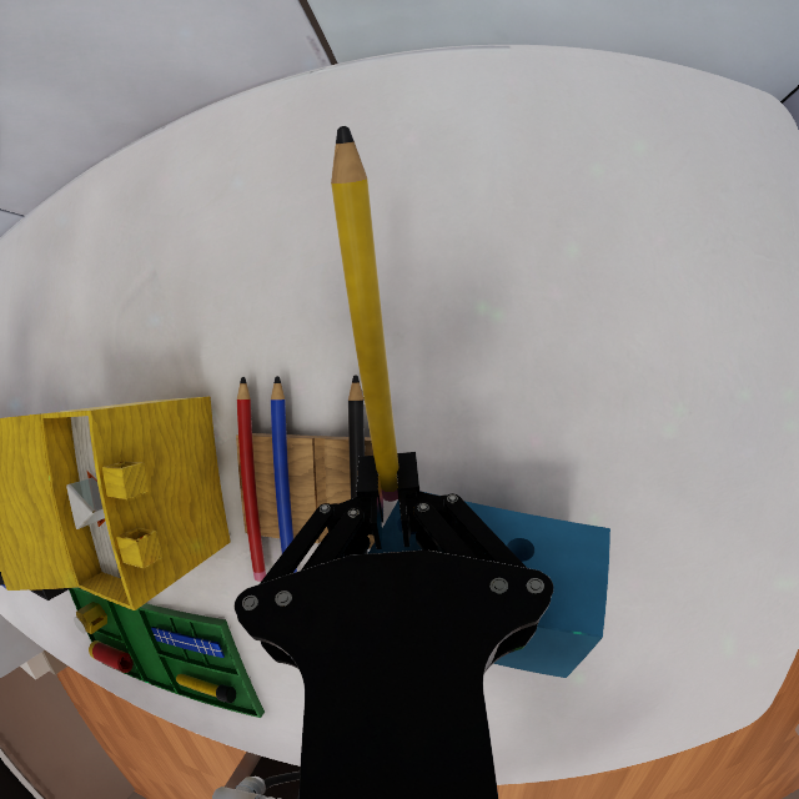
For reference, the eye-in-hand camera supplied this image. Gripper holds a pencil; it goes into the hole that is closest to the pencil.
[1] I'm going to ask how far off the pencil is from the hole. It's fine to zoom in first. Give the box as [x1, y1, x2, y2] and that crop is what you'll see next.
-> [320, 430, 450, 560]
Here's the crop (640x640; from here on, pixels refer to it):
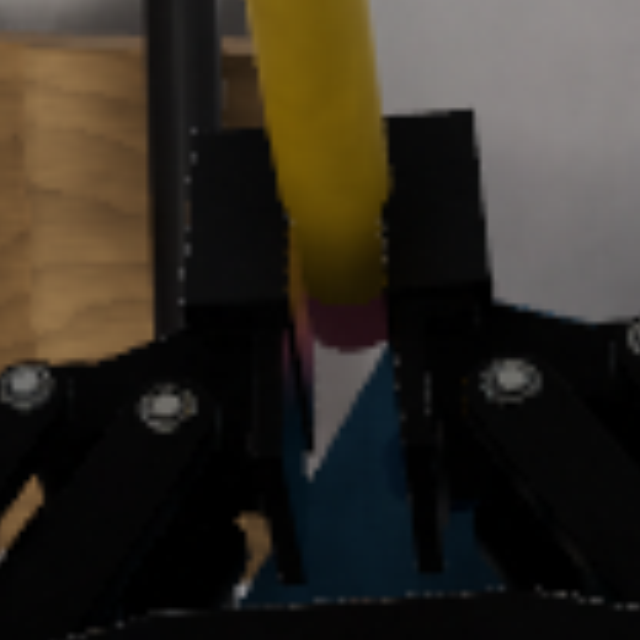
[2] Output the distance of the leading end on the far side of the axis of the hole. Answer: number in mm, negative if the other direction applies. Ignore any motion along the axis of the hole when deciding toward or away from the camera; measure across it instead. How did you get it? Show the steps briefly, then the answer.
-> Leading end at [354, 314], hole at [448, 460]
Gap along the axis ≈ 16.9 mm
Pushed straight in, it lands at [372, 442]
Its miss has a component of 27.1 px further from the camera
Scale that way ≈ 8.59 px/mm
Offset = 27.1 / 8.59 = 3.2 mm
Answer: 3.2
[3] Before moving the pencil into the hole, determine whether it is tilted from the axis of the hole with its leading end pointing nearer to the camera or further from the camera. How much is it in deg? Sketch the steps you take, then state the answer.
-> If it were straight, the pencil would be seen about 44° from end-on
It's seen about 35° from end-on
Its back end leans 44 - 35 = 9° nearer to the camera, so its leading end points further from the camera
Answer: Further, 9°
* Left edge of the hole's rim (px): [381, 468]
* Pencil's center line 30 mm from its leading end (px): [318, 73]
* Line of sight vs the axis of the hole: 39°
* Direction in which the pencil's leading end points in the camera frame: [0.07, 0.75, 0.65]
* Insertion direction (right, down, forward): [0.08, 0.84, 0.54]
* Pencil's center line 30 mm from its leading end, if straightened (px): [316, 33]
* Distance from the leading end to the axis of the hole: 7.2 mm
